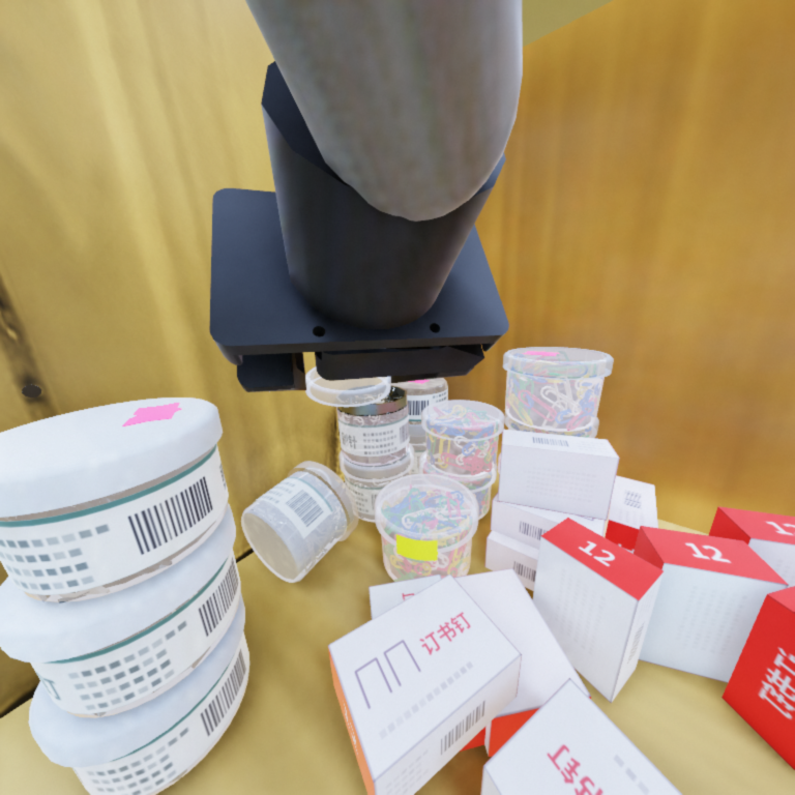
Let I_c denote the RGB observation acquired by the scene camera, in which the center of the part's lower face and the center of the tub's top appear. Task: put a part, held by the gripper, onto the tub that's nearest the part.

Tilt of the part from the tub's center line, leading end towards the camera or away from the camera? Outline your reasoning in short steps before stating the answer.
If it were straight, the part would be seen about 75° from end-on
It's seen about 65° from end-on
Its top leans 75 - 65 = 10° towards the camera, so its leading end points away from the camera
So: Away
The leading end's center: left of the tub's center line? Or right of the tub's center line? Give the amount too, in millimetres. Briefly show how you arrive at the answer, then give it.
Leading end at (348, 386), tub at (371, 393)
Gap along the axis ≈ 7.7 mm
Pushed straight on, it lands at (349, 397)
Its miss has a component of 22.3 px left
Scale that way ≈ 1.47 px/mm
Offset = 22.3 / 1.47 = 15.2 mm
So: Left, 15.2 mm
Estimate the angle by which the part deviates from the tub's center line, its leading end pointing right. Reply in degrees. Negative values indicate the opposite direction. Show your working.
Leading end at (348, 386)
10 mm back along its center line: (348, 372)
If it were straight, that would be at (347, 372)
The difference has a component of 0.9 px right
At about 1.55 px/mm, that's 0.9 / 1.55 = 0.6 mm
Its top leans asin(0.6 / 10) = 3° that way, so its leading end points left
So: -3
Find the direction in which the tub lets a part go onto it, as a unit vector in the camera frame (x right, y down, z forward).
[0.04, 0.95, 0.30]
